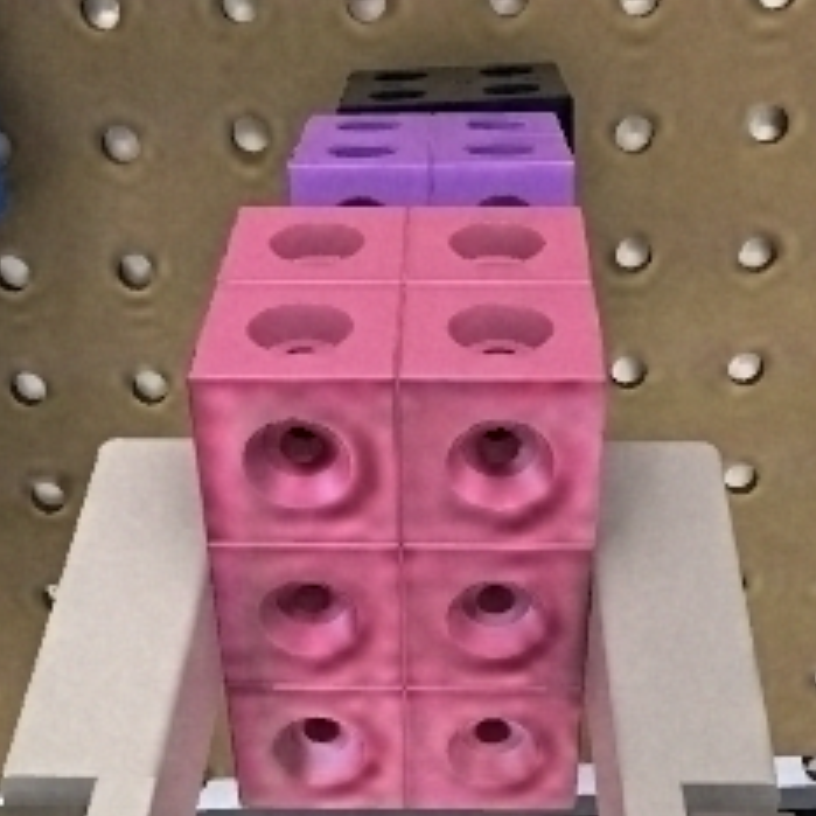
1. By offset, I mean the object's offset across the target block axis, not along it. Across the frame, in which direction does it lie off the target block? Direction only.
left
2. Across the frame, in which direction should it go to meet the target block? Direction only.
right
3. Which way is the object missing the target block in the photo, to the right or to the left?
It's missing it to the left.
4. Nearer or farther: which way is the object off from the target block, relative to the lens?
Nearer
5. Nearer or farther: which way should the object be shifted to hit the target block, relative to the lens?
Farther
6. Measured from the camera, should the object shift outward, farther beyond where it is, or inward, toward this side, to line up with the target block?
Outward
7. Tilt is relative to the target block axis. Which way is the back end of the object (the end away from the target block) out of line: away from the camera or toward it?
Away from the camera
